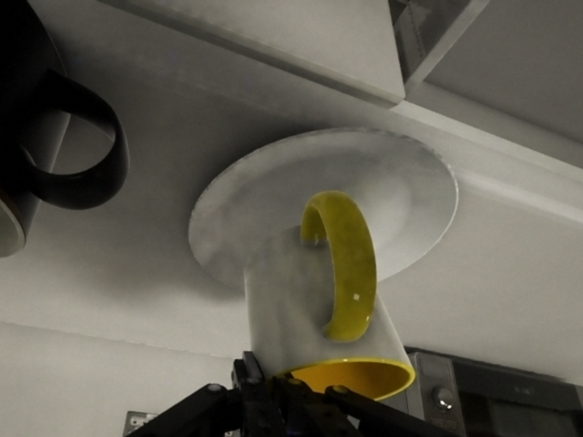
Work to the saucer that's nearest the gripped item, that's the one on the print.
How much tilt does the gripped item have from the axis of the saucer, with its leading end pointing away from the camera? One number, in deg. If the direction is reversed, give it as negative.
+11
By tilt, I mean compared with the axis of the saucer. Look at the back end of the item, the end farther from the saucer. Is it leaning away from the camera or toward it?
Toward it
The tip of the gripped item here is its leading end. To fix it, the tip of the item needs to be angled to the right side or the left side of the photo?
It needs to be angled to the right side.
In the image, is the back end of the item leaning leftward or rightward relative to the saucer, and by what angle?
Rightward, 10°
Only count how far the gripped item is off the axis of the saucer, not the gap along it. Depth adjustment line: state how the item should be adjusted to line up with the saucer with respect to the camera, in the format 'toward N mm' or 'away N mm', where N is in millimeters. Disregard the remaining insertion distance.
away 14.2 mm
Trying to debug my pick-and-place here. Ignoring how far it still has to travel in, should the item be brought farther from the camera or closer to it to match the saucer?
Farther
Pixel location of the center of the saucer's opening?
(301, 247)
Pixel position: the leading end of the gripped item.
(297, 267)
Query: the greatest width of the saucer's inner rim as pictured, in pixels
264
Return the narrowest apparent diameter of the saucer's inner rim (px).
155
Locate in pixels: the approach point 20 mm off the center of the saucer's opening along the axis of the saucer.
(301, 268)
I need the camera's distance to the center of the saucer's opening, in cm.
24.3 cm
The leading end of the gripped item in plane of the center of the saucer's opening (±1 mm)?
No
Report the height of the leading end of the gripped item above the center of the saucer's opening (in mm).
28.1
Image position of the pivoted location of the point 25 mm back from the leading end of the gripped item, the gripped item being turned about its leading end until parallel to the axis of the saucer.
(297, 298)
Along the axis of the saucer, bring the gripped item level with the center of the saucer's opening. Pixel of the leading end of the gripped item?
(297, 236)
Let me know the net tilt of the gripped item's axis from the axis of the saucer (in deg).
15
